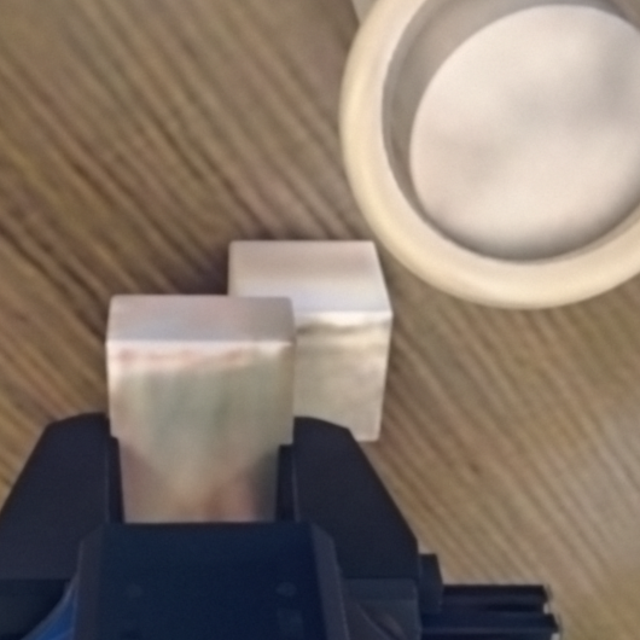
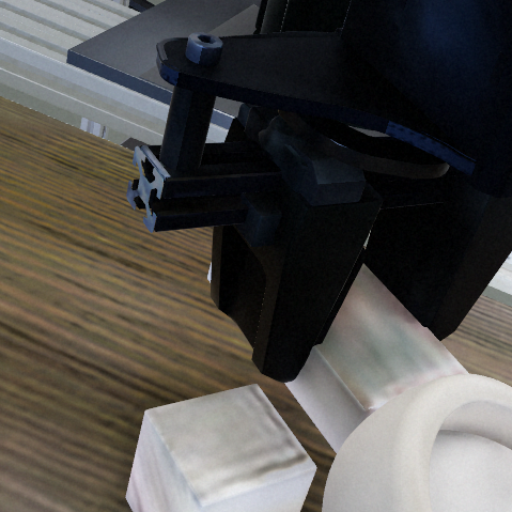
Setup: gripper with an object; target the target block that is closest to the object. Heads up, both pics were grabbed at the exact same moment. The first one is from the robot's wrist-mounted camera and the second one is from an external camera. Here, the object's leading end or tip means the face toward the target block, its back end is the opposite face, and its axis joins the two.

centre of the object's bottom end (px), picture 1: [201, 447]
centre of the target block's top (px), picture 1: [308, 380]
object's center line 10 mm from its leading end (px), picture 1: [201, 481]
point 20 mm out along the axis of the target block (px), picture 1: [317, 443]
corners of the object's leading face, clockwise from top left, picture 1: [111, 293], [292, 294], [276, 575], [124, 576]
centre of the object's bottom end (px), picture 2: [324, 352]
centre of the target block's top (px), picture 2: [232, 437]
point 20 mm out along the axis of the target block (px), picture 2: [252, 369]
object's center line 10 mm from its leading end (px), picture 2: [336, 317]
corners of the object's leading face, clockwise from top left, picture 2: [205, 278], [309, 264], [451, 430], [342, 465]
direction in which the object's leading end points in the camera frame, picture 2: [-0.32, 0.78, 0.53]
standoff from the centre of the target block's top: 18 mm
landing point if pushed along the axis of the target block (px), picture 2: [303, 409]
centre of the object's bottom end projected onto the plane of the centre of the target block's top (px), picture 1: [200, 391]

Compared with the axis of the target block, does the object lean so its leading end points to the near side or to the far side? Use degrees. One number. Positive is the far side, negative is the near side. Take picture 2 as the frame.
0.1

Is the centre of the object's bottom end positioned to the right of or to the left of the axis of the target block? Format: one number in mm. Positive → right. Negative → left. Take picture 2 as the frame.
13

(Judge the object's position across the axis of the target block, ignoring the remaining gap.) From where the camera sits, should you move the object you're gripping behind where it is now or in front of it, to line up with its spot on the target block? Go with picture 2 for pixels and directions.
In front

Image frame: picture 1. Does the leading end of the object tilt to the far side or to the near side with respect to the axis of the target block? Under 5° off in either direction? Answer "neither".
neither

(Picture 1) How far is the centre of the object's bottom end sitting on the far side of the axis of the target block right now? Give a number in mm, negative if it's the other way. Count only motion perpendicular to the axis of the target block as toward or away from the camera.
1
